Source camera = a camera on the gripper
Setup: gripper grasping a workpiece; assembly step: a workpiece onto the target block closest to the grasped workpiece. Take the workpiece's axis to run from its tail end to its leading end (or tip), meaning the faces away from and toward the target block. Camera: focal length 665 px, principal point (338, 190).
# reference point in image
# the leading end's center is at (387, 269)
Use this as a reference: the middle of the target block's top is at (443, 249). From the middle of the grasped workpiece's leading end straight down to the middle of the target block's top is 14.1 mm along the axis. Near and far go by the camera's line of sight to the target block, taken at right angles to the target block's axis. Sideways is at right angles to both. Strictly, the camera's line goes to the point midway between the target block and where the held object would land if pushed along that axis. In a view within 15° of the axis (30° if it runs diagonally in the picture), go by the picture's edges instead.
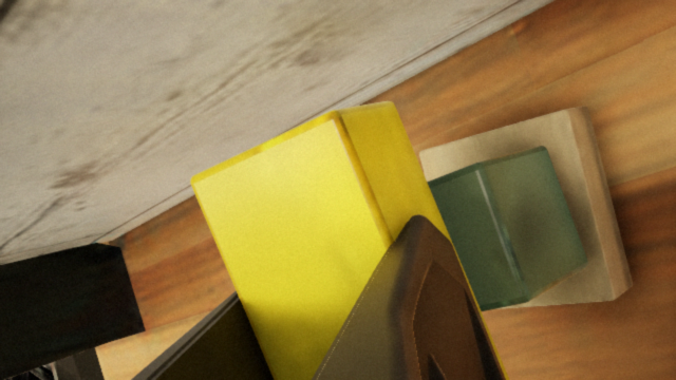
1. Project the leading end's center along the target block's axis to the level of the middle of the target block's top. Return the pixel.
(429, 252)
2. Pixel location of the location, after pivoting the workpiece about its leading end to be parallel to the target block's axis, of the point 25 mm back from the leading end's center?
(296, 306)
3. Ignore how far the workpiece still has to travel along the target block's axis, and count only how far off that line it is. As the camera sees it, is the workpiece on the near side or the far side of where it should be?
the far side
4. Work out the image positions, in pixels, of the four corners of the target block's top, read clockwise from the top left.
(370, 202), (478, 160), (530, 304), (413, 327)
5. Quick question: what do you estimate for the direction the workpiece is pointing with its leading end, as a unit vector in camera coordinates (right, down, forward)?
[0.37, -0.17, 0.91]
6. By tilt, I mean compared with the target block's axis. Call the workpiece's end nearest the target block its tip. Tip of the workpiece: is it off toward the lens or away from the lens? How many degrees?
Away from the lens, 19°
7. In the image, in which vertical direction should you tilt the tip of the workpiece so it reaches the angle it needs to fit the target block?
Down
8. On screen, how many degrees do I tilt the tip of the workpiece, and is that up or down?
8°, down
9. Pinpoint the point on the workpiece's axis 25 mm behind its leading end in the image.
(341, 312)
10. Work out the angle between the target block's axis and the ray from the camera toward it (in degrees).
37°
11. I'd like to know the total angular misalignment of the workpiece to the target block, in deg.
21°
